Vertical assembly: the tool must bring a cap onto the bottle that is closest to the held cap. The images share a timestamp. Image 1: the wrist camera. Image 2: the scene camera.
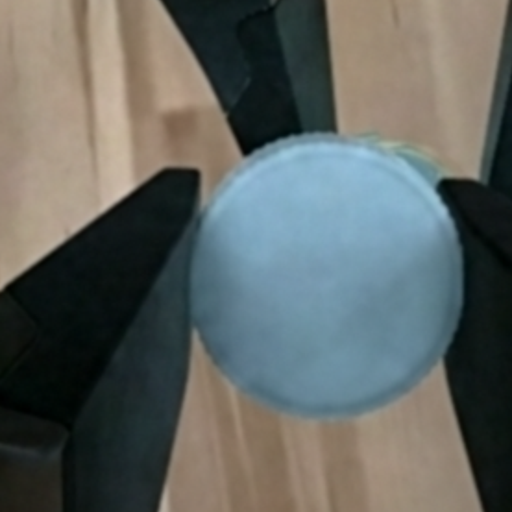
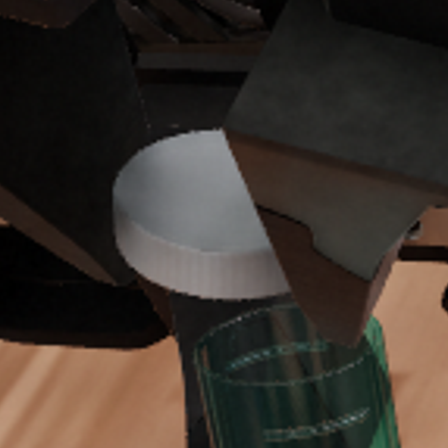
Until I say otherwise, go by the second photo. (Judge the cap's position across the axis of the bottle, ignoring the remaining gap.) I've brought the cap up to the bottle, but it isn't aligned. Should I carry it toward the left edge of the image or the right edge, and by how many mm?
The right edge, 4.4 mm

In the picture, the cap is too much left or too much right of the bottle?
Too much left

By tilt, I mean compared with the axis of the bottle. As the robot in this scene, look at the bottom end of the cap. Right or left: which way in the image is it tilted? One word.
left

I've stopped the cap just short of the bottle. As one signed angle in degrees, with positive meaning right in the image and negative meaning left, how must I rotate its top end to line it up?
-7°

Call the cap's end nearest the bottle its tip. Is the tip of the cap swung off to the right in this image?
No.

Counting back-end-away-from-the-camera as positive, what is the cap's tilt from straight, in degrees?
-12 degrees

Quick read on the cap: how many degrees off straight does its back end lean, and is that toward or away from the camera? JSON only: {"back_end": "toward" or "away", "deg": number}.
{"back_end": "toward", "deg": 12}
